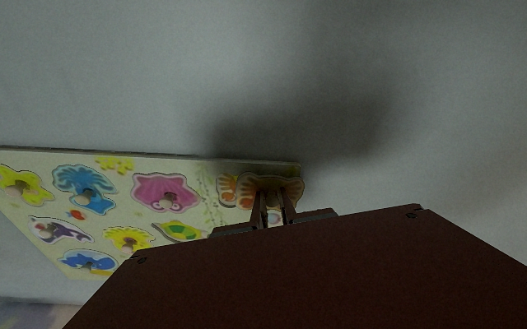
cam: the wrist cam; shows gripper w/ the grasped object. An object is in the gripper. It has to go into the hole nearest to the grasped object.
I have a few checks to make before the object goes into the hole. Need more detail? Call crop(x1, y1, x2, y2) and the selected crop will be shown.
crop(170, 80, 350, 260)
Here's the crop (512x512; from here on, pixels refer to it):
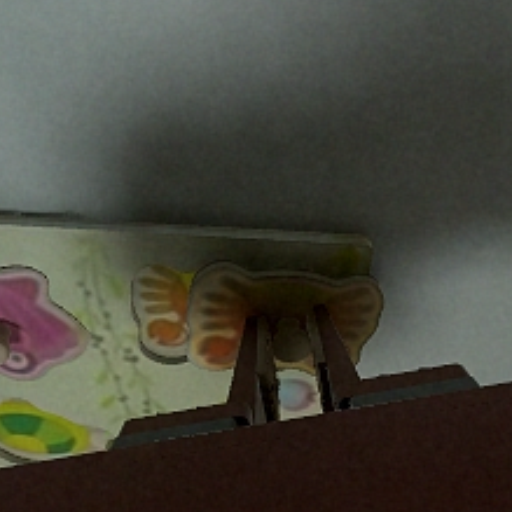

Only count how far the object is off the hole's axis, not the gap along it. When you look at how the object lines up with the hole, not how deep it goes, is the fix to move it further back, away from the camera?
Yes

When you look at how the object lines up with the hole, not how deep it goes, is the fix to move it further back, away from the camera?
Yes

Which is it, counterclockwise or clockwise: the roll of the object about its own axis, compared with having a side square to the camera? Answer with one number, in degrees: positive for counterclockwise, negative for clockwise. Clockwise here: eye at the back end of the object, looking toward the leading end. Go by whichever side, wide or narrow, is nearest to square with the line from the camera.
-17

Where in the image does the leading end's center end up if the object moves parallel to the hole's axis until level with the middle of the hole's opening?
(281, 307)

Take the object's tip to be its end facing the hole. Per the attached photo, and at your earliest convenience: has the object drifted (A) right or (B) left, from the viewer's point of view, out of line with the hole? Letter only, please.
A

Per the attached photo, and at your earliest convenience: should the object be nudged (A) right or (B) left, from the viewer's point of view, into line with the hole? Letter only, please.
B

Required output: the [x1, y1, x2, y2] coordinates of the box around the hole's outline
[130, 265, 316, 371]

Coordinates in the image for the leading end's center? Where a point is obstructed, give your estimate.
(281, 319)

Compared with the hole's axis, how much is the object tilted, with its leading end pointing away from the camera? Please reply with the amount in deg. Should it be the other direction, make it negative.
-1

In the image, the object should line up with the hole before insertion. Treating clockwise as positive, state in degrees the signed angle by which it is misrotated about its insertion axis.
+6°

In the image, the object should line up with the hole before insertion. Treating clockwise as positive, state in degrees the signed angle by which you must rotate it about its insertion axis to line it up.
-6°

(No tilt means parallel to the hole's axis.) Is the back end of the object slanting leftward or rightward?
It slants rightward.

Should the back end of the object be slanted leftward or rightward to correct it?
It should be slanted leftward.

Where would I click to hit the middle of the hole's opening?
(222, 322)

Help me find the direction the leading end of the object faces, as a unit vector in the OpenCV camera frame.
[-0.08, -0.61, 0.79]

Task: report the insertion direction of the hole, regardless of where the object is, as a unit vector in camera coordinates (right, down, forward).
[0.02, -0.60, 0.80]

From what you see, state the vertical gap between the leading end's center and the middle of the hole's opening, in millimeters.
5.5 mm

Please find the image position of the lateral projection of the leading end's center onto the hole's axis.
(221, 334)

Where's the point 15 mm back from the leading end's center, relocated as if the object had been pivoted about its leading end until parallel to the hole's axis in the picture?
(281, 355)
